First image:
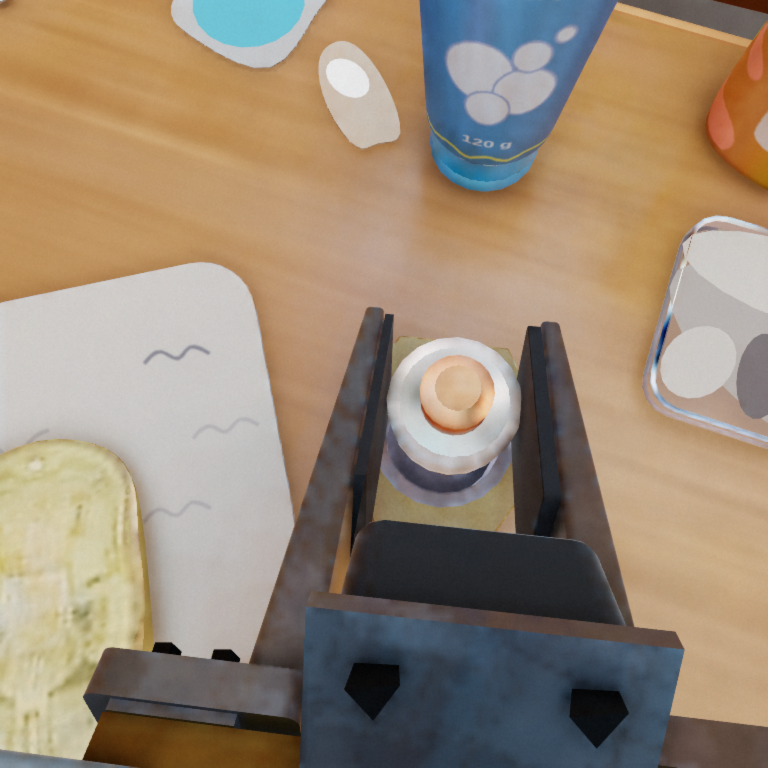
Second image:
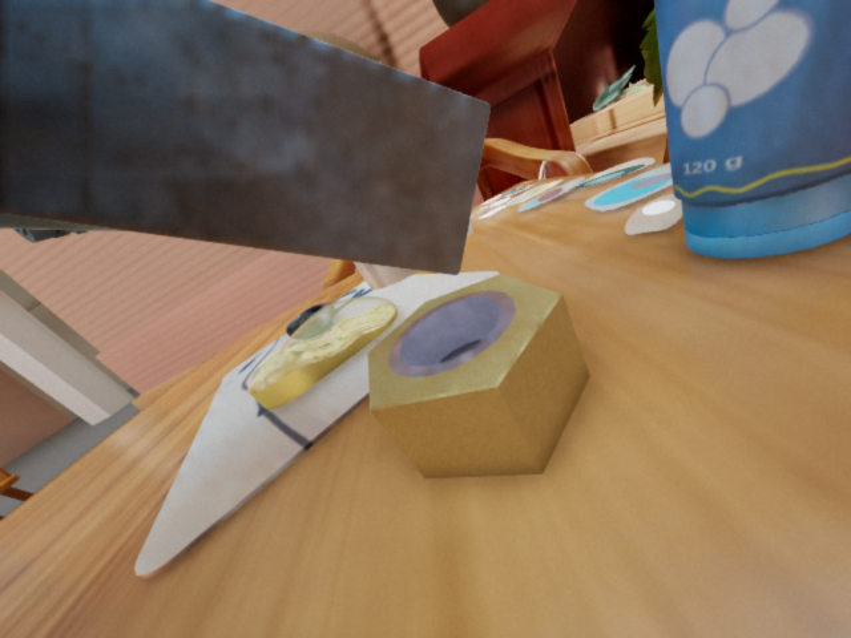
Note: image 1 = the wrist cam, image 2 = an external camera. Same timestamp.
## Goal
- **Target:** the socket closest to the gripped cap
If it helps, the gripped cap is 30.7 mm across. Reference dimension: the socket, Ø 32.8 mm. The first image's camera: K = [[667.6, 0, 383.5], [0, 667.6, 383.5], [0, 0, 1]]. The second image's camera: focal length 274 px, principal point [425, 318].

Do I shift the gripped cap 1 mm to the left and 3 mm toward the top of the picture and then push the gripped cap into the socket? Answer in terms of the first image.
No. That move goes the wrong way. Move the gripped cap 1 mm to the left and 3 mm toward the bottom of the picture. Then slide it straight in.
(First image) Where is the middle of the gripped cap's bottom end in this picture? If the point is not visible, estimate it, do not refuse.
[451, 413]
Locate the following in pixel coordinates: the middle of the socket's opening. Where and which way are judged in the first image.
[443, 434]
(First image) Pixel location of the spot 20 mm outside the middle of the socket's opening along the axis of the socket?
[447, 424]
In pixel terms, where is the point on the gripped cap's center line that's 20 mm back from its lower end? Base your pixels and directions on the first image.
[454, 400]
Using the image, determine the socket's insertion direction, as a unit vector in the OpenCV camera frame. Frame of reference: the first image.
[0.03, 0.20, 0.98]
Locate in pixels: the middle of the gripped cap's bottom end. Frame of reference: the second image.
[420, 257]
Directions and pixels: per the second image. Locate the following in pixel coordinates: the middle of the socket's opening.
[447, 328]
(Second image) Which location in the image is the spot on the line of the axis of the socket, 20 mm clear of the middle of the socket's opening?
[415, 270]
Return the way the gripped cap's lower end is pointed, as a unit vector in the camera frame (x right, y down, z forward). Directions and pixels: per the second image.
[0.49, 0.80, 0.35]
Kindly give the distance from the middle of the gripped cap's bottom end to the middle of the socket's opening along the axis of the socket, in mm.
22
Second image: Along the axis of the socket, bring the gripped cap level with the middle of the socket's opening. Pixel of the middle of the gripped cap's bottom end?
[455, 324]
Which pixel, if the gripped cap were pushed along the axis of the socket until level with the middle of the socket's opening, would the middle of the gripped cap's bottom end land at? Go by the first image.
[446, 425]
